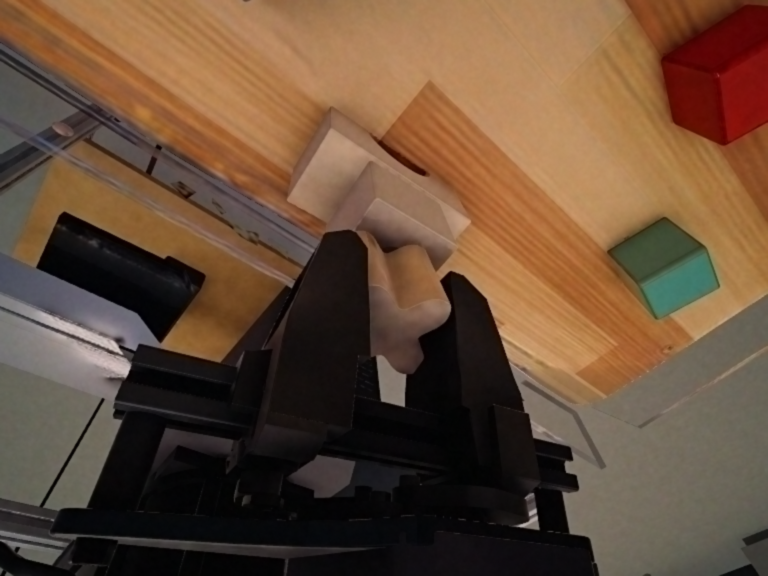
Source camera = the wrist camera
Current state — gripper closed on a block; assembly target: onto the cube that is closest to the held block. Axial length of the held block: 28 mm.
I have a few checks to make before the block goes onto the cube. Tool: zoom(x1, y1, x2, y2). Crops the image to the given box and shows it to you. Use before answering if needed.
zoom(300, 110, 560, 370)
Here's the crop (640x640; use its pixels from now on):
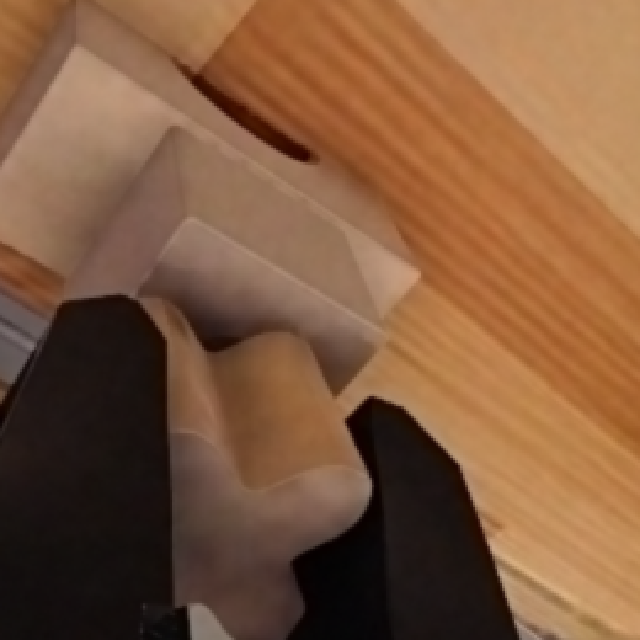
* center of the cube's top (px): [223, 370]
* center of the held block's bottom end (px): [188, 402]
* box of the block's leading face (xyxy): [64, 287, 318, 500]
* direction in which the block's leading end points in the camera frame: [-0.14, -0.55, 0.82]
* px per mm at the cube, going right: 8.2
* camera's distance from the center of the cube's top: 12.8 cm
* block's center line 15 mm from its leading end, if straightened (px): [199, 481]

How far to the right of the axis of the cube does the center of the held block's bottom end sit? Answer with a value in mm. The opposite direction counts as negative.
-5

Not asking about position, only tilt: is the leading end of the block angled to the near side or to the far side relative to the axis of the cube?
far side

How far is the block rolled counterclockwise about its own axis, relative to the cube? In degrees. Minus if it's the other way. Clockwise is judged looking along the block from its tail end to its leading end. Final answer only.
+14

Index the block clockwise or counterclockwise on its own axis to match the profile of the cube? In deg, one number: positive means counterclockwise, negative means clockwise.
-14

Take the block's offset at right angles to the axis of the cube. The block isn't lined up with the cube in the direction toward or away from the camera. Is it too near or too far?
Too far

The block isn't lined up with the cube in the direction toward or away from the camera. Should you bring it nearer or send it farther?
Nearer

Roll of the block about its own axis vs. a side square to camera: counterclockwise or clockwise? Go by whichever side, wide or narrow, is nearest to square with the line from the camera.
clockwise
